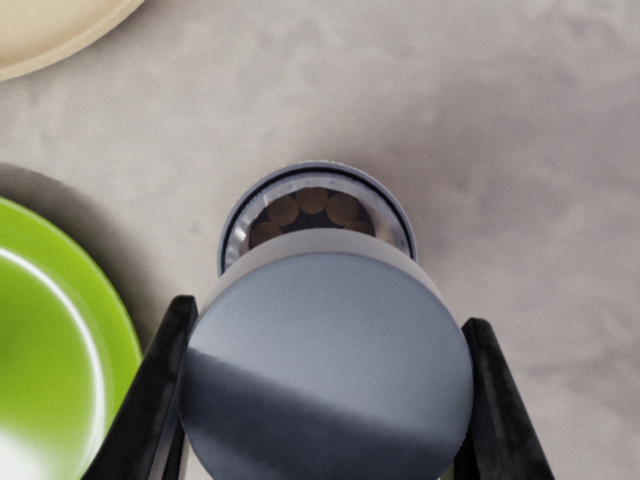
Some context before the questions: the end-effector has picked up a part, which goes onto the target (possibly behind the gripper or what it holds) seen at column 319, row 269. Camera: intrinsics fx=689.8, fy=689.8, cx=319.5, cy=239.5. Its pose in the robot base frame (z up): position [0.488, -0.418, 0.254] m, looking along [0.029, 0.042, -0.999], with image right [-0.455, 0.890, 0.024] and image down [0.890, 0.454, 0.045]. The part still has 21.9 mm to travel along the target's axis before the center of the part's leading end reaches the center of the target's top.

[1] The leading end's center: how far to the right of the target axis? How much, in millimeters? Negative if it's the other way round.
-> 0.5
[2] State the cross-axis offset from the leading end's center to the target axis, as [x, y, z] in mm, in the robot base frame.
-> [-12.5, -7.0, 0.0]
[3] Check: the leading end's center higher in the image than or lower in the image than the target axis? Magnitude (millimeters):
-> Lower, 14.3 mm
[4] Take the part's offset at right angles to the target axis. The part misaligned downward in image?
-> Yes
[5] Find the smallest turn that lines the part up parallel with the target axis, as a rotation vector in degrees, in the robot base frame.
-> [4, -9, 0]
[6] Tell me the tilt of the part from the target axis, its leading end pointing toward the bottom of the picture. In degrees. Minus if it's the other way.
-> -10
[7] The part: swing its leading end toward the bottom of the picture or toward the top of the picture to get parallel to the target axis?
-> Down
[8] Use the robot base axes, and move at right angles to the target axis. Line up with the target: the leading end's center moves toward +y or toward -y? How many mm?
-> -y, 7.0 mm
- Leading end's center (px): [324, 355]
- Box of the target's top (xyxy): [225, 177, 412, 362]
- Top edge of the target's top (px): [319, 175]
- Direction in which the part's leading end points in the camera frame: [-0.01, -0.22, 0.98]
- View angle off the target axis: 5°
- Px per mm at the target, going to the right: 4.6
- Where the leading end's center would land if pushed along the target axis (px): [321, 334]
